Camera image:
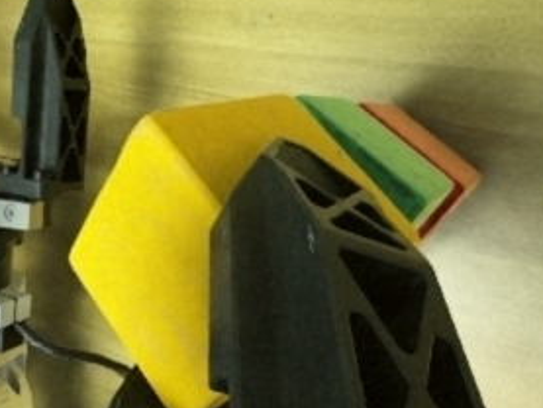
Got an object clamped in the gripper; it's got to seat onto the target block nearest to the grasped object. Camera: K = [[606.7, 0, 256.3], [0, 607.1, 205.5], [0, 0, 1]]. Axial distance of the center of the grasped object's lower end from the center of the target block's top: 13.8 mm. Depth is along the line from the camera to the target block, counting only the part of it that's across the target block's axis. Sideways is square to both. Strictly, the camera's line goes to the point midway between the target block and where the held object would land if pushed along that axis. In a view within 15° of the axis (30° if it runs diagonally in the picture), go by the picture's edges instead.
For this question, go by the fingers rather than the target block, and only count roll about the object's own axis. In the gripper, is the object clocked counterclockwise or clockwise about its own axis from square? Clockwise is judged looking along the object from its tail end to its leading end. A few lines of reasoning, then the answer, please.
Across its leading end, its midline runs from [244, 155] to [362, 296]
Square in the fingers, that would run from [241, 161] to [367, 291]
So it's rolled about 5° clockwise
So: clockwise
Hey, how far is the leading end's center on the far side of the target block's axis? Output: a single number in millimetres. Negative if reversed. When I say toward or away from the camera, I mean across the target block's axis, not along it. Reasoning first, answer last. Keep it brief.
Leading end at [301, 222], target block at [307, 211]
Gap along the axis ≈ 13.8 mm
Pushed straight on, it lands at [323, 213]
Its miss has a component of 14.7 px closer to the camera
Scale that way ≈ 3.91 px/mm
Offset = 14.7 / 3.91 = 3.8 mm
So: -3.8
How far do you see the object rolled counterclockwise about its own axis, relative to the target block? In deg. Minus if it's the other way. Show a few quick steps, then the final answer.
Across its leading end, its midline runs from [244, 155] to [362, 296]
Matched to the target block, that would run from [240, 162] to [368, 289]
So it's rolled about 6° clockwise
So: -6
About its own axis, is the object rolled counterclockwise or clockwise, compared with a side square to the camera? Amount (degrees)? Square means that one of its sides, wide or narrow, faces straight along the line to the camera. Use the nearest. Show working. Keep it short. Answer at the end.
Across its leading end, its midline runs from [244, 155] to [362, 296]
Square to the camera, that would run from [264, 136] to [337, 309]
So it's rolled about 22° counterclockwise
So: 22° counterclockwise
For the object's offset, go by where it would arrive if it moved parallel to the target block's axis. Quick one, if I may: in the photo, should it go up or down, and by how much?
Up, 1.8 mm
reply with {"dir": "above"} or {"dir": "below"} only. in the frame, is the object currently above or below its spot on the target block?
{"dir": "below"}
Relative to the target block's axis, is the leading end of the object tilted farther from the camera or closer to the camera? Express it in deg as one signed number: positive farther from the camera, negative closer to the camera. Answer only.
-14
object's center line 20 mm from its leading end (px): [240, 248]
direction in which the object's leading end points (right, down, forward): [0.63, -0.22, 0.74]
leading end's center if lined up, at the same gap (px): [283, 220]
